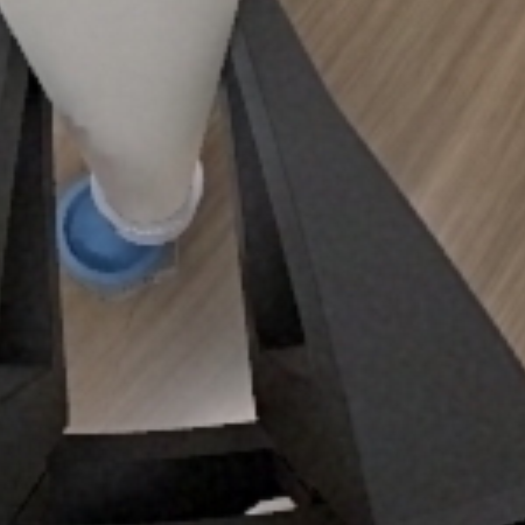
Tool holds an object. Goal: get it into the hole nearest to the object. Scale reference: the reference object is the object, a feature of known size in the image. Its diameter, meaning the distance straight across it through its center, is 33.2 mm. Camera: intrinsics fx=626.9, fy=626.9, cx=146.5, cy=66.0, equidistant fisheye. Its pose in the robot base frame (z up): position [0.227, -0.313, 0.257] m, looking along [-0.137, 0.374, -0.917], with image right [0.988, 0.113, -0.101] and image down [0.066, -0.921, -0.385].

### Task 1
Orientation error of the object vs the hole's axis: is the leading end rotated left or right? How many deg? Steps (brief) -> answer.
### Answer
Leading end at (149, 199)
50 mm back along its center line: (146, 173)
If it were straight, that would be at (132, 166)
The difference has a component of 13.8 px right
At about 3.55 px/mm, that's 13.8 / 3.55 = 3.9 mm
Its back end leans asin(3.9 / 50) = 4° that way, so its leading end points left
Final answer: Left, 4 deg

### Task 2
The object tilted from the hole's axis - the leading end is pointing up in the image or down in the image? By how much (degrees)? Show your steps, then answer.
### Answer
Leading end at (149, 199)
50 mm back along its center line: (146, 173)
If it were straight, that would be at (132, 166)
The difference has a component of 7.0 px down in the image
At about 3.46 px/mm, that's 7.0 / 3.46 = 2.0 mm
Its back end leans asin(2.0 / 50) = 2° that way, so its leading end points up in the image
Final answer: Up, 2 deg

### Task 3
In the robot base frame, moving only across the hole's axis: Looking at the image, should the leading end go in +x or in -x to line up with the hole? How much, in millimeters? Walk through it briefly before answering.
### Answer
Move right ≈ -15.0 mm, along [0.99, 0.11, 0.00]
Move down in the image ≈ 9.1 mm, along [0.11, -0.99, 0.00]
x: -15.0 × 0.99 + 9.1 × 0.11 = -13.8 mm
Final answer: -x, 13.8 mm

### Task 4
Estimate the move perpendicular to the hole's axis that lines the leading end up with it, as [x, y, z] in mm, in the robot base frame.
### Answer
[-13.9, -10.8, 0.0]

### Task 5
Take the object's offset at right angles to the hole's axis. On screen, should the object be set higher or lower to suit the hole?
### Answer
lower

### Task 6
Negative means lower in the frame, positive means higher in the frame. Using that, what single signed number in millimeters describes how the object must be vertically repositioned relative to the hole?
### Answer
-9.1 mm

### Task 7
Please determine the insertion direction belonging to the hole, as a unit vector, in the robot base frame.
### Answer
[0.00, 0.00, -1.00]
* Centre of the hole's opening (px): (109, 226)
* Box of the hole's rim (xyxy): [63, 180, 156, 272]
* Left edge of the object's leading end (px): (103, 199)
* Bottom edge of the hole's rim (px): (108, 272)
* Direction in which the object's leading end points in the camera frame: [0.02, 0.35, 0.94]

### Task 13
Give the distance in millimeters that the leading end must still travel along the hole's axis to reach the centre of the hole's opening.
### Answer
Unclear when looking along the axis: about 0 to 22 mm. A side view would settle it.
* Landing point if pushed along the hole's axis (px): (150, 201)
